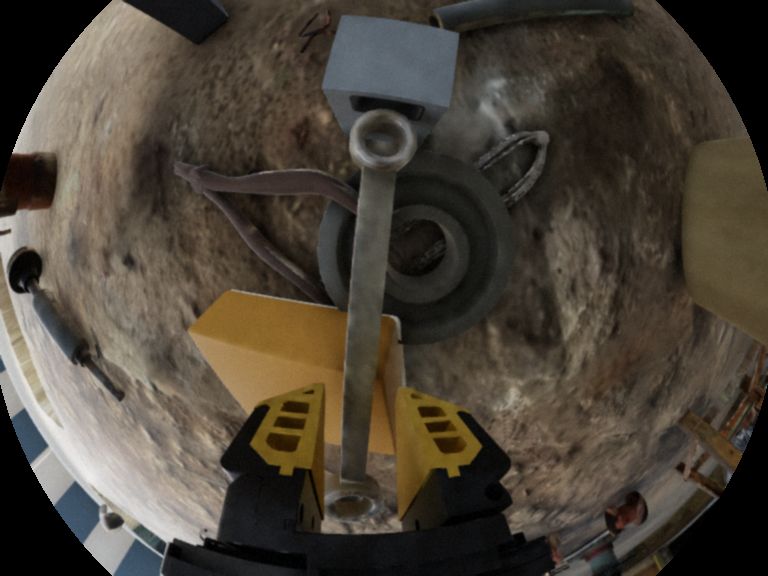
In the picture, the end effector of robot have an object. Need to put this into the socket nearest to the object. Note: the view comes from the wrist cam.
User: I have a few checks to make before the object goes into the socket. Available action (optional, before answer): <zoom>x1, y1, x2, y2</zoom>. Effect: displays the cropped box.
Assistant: <zoom>220, 20, 510, 310</zoom>
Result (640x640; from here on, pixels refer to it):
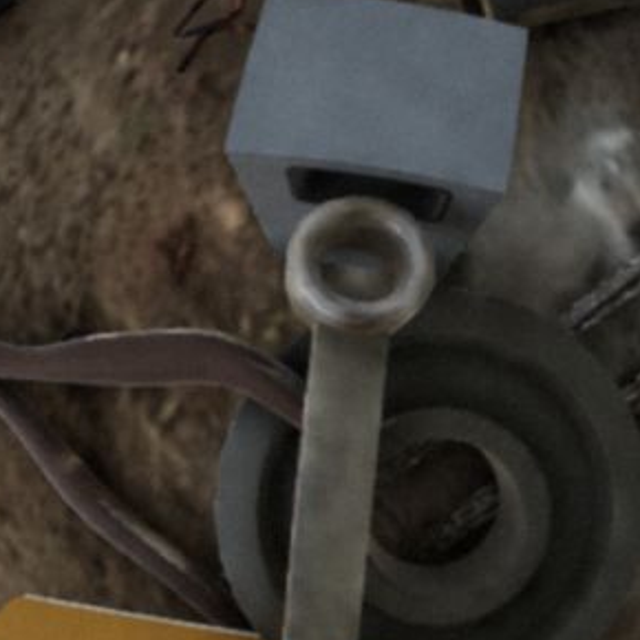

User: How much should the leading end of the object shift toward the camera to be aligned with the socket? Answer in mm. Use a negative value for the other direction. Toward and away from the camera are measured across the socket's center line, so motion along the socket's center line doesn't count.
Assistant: -3

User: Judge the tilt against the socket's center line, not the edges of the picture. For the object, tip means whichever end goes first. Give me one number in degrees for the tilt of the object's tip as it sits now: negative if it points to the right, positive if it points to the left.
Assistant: +4°

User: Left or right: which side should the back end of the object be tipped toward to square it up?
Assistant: Left

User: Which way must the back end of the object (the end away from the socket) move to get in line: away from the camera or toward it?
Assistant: Away from the camera

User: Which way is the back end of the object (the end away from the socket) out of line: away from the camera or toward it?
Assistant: Toward it

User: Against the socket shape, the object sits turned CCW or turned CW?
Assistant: CW

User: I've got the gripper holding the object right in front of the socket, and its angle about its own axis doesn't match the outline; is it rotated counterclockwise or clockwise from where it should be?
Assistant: It's rotated 8° clockwise from where it should be.

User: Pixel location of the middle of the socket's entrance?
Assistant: (368,194)

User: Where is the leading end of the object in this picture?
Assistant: (363,210)

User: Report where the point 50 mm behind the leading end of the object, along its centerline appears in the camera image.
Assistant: (341,450)

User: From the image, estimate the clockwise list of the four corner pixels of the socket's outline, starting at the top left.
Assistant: (292,167), (449,191), (434,221), (299,200)

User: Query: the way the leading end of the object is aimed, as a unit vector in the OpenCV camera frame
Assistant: [0.08, -0.99, -0.15]

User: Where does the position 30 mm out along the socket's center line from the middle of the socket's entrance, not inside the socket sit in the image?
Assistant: (344,329)

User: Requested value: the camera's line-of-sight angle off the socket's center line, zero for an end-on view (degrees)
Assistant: 69 degrees

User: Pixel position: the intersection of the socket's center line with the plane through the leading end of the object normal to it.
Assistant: (365,214)

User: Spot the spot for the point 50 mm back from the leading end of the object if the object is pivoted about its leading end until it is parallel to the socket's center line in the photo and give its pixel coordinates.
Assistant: (322,448)

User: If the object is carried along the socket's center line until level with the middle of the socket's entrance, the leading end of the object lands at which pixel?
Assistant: (367,190)
